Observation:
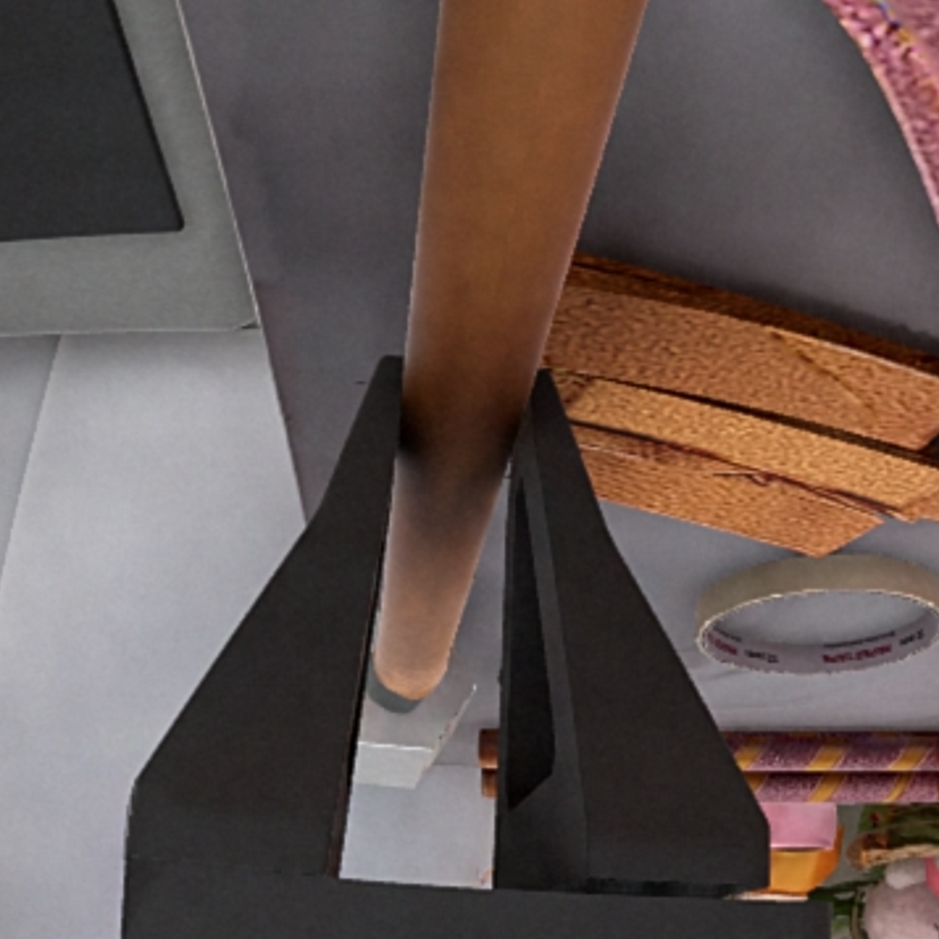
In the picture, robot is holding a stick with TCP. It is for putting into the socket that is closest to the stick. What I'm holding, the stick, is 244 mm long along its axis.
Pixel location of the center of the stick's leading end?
(410, 663)
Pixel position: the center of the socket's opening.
(396, 678)
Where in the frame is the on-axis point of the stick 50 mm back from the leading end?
(424, 595)
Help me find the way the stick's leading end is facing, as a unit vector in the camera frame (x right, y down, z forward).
[-0.05, 0.31, 0.95]
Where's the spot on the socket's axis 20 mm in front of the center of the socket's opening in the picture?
(401, 657)
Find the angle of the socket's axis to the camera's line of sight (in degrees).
17 deg
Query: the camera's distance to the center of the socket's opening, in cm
29.3 cm
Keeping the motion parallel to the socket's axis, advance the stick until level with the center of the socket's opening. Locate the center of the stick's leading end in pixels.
(402, 693)
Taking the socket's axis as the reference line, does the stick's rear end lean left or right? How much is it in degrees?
Left, 1 deg
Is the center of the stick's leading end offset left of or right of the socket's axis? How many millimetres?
Right, 3 mm
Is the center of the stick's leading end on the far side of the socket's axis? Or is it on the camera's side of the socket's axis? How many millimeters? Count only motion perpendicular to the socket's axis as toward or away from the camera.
Camera's side, 4 mm
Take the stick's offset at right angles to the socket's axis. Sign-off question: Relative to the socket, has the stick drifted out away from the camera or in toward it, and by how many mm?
In toward the camera, 4 mm
